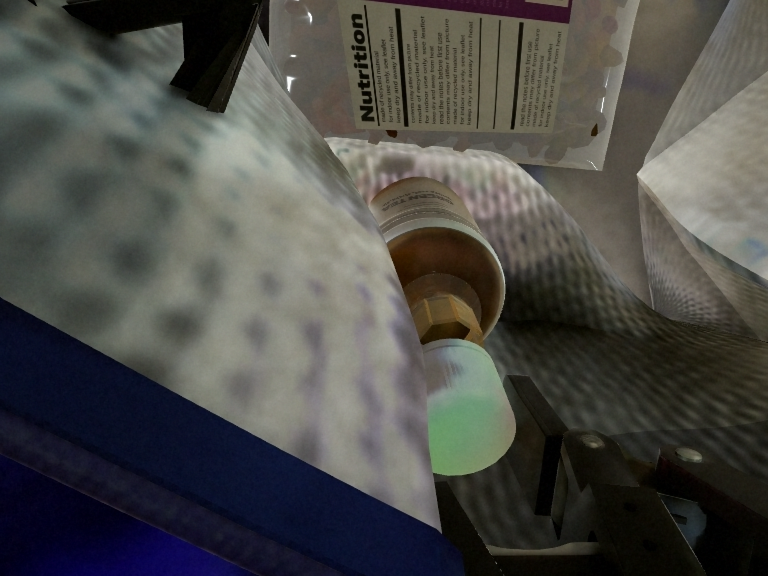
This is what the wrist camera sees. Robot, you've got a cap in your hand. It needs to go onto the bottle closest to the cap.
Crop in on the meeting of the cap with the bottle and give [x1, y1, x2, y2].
[350, 270, 580, 500]
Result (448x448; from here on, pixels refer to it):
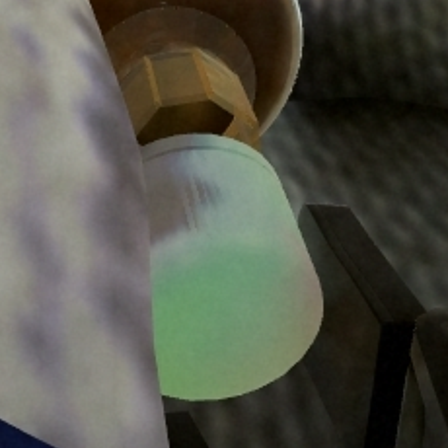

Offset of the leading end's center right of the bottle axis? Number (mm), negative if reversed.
-3.3

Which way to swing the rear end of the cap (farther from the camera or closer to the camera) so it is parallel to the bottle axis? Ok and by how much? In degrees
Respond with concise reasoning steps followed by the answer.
If it were straight, the cap would be seen about 30° from end-on
It's seen about 42° from end-on
Its rear end leans 42 - 30 = 12° farther from the camera, so its leading end points closer to the camera
Answer: Closer, 12°
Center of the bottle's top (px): x=192, y=158
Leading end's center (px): x=184, y=212
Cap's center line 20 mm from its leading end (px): x=203, y=307
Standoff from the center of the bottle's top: 23.2 mm
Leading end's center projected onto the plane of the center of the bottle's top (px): x=169, y=146
